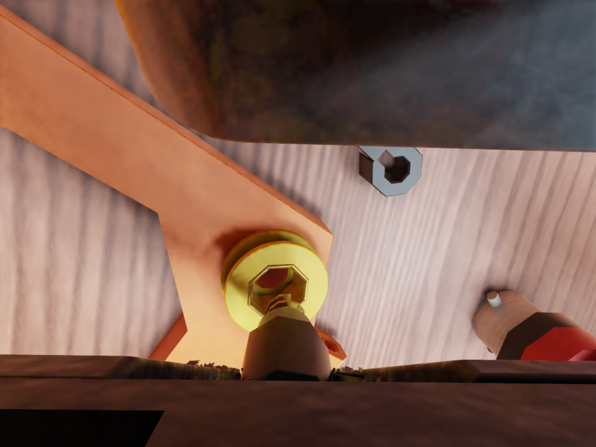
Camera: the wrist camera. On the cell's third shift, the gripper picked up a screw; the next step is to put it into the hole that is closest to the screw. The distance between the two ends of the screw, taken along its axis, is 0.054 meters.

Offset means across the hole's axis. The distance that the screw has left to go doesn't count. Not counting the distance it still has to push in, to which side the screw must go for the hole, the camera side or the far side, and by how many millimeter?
To the camera side, 4 mm.
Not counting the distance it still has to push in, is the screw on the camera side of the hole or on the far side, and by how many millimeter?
On the far side, 4 mm.
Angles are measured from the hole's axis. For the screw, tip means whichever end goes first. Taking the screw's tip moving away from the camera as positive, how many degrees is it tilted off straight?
15°
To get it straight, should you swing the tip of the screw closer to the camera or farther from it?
closer
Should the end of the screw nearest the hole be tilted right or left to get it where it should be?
left
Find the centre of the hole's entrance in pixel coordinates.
(278, 292)
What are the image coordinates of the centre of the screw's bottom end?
(284, 310)
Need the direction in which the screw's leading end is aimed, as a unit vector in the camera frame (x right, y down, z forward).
[-0.03, -0.23, 0.97]
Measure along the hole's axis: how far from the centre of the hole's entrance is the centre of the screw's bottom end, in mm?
4 mm
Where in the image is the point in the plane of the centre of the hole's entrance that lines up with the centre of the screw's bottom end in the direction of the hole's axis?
(281, 303)
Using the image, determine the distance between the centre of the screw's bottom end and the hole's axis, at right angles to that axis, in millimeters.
4 mm
